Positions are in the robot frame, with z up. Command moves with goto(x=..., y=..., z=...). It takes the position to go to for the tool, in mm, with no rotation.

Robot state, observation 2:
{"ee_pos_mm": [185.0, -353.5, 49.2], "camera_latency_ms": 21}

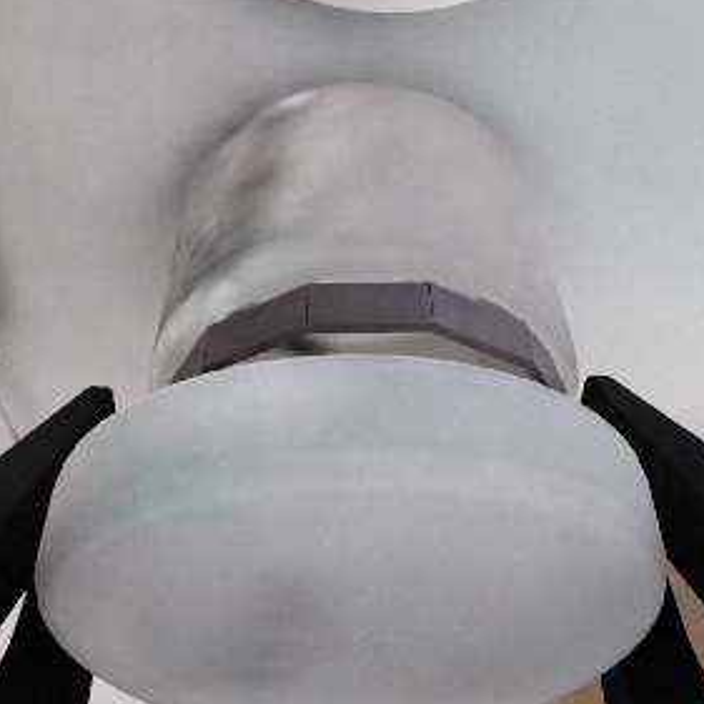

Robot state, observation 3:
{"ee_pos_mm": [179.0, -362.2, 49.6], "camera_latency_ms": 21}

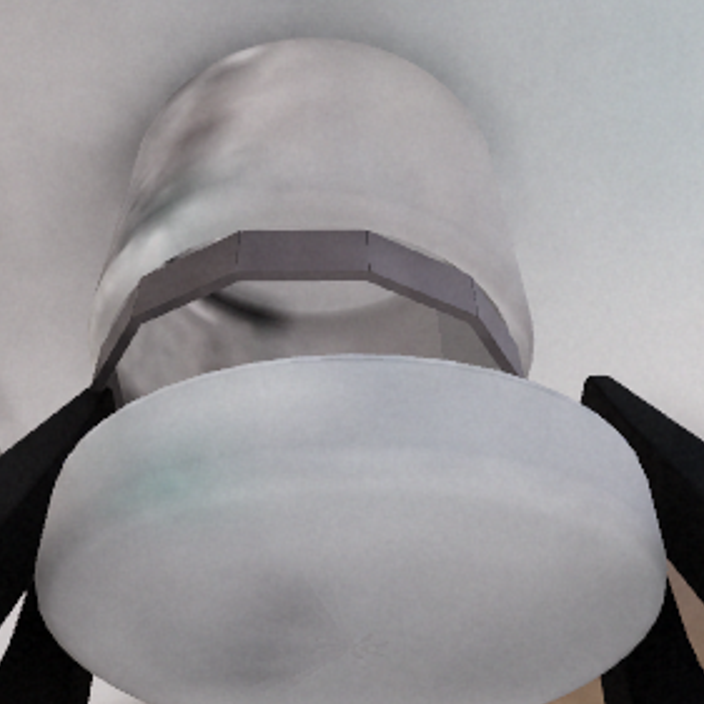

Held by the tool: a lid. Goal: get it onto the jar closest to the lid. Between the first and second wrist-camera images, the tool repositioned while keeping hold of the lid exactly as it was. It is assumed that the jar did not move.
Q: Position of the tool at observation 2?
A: [185.0, -353.5, 49.2]
